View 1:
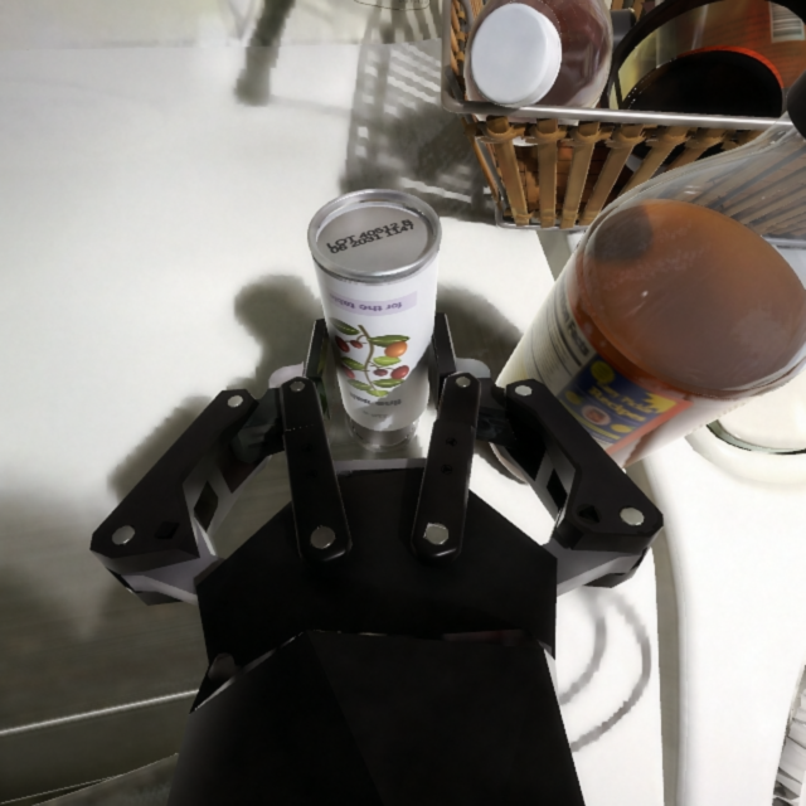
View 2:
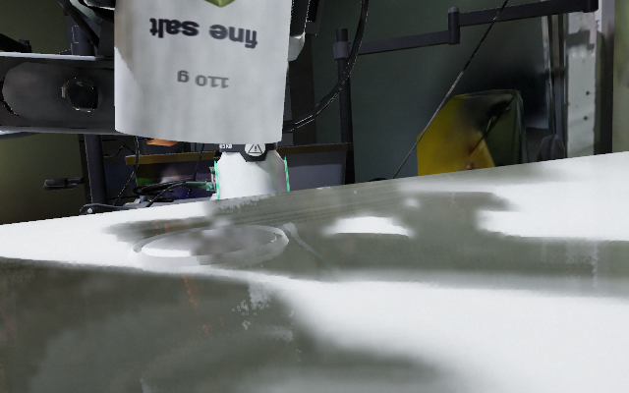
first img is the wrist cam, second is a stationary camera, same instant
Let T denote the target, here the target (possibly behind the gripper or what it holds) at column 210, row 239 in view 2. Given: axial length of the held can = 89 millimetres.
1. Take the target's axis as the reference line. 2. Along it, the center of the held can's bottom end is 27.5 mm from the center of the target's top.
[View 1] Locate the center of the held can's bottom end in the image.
[385, 393]
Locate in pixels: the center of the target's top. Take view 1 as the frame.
[383, 414]
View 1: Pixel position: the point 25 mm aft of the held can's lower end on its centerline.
[383, 360]
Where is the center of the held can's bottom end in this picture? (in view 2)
[201, 132]
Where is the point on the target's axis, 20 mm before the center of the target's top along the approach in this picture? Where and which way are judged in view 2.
[203, 162]
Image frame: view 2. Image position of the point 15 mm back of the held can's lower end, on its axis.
[204, 72]
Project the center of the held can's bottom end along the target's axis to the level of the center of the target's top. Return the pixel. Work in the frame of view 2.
[210, 239]
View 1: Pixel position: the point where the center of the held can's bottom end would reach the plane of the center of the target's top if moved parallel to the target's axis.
[382, 415]
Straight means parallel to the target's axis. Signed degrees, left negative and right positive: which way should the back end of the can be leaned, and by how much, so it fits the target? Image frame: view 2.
-6.9°
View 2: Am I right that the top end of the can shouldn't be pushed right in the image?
Yes
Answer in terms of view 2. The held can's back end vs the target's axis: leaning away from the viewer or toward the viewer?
Toward
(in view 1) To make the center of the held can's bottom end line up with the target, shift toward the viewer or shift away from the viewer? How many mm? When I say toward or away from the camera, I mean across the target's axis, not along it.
0.5 mm away
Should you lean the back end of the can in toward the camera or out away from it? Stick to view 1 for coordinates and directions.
toward
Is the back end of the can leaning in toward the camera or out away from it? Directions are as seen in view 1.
away
